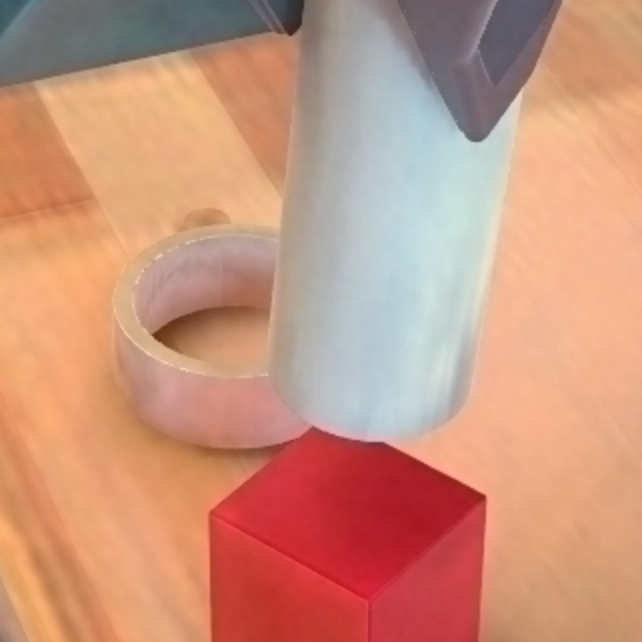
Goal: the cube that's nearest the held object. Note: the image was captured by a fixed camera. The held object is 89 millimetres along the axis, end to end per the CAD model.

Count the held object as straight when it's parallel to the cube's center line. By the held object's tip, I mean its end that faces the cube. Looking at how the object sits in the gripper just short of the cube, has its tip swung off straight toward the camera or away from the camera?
Its tip has swung 2.8° away from the camera.
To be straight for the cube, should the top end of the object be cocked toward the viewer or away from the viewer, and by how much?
Away from the viewer, 2.8°
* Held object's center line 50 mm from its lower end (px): (408, 86)
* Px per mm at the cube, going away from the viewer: 4.8
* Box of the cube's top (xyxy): [205, 409, 490, 602]
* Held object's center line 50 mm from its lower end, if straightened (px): (379, 73)
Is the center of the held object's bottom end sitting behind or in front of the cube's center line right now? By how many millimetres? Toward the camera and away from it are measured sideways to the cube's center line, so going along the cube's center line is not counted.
Behind, 5.7 mm
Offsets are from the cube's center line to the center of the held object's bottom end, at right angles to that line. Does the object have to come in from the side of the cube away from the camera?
Yes
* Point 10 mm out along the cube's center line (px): (350, 448)
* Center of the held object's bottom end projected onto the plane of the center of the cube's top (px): (365, 475)
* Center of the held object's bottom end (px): (369, 372)
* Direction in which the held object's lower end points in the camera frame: [-0.07, 0.75, 0.66]
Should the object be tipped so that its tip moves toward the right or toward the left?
Its tip should move toward the right.
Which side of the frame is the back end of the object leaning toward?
Right
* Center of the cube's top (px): (348, 502)
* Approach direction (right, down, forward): [0.00, 0.78, 0.62]
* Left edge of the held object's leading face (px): (265, 363)
